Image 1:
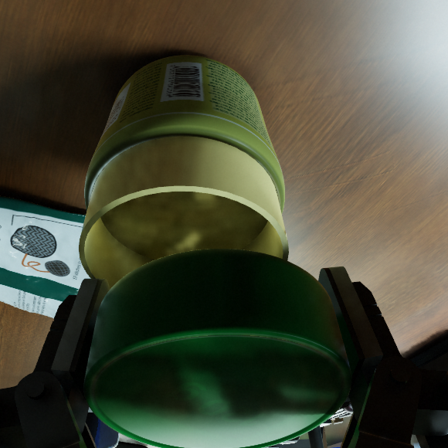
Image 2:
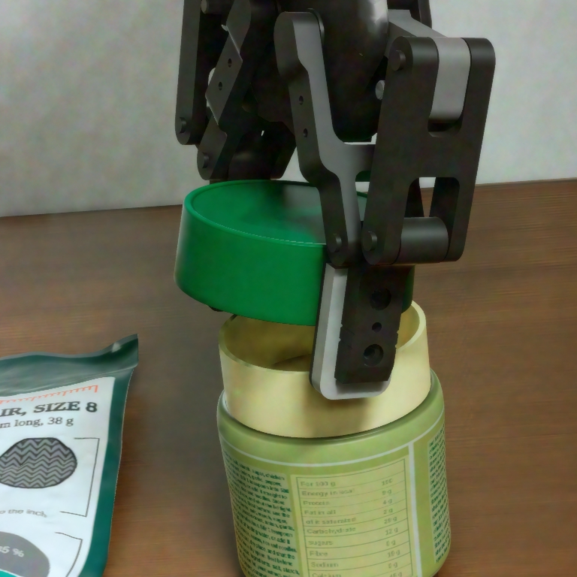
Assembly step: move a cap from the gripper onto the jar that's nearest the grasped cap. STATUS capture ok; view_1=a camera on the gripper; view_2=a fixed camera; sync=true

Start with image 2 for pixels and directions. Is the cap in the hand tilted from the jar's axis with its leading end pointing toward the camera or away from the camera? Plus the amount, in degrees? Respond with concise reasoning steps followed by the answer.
If it were straight, the cap would be seen about 67° from end-on
It's seen about 73° from end-on
Its rear end leans 73 - 67 = 6° away from the camera, so its leading end points toward the camera
=> toward, 6°
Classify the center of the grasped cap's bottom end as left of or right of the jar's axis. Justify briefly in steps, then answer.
Leading end at (293, 286), jar at (321, 327)
Gap along the axis ≈ 19.5 mm
Pushed straight on, it lands at (299, 348)
Its miss has a component of 23.8 px left
Scale that way ≈ 3.43 px/mm
Offset = 23.8 / 3.43 = 6.9 mm
=> left
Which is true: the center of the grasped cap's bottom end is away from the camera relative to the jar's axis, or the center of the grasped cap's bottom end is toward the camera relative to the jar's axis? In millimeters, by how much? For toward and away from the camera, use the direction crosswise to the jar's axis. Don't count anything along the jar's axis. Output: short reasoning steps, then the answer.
Image 2: leading end at (293, 286), jar at (321, 327)
Image 1: leading end at (216, 340), jar at (183, 264)
Let g be the gap along the axis, d the offset away from image 2's camera, and s the offset to the right in image 2
s ≈ -6.9 mm
In image 2 it looks 12.5 mm out along the axis: 0.91 g + 0.42 d = 12.5
In image 1 it looks 9.6 mm across the axis (right is positive): -0.95 d + 0.32 s = 9.6
Solving: g = 19.5 mm, d = -12.4 mm
=> toward, 12.4 mm
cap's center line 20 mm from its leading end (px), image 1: (218, 401)
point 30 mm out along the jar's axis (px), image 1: (182, 361)
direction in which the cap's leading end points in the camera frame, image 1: [0.00, -0.52, 0.85]
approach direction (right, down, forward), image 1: [-0.02, -0.70, 0.71]
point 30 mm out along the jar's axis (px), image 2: (311, 233)
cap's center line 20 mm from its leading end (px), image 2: (300, 219)
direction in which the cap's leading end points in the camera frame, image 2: [-0.10, 0.95, 0.30]
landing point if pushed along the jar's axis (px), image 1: (213, 284)
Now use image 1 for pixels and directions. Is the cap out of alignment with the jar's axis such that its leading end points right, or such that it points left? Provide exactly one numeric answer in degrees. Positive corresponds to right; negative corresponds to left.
1
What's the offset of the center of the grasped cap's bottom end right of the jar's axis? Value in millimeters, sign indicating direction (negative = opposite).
9.0
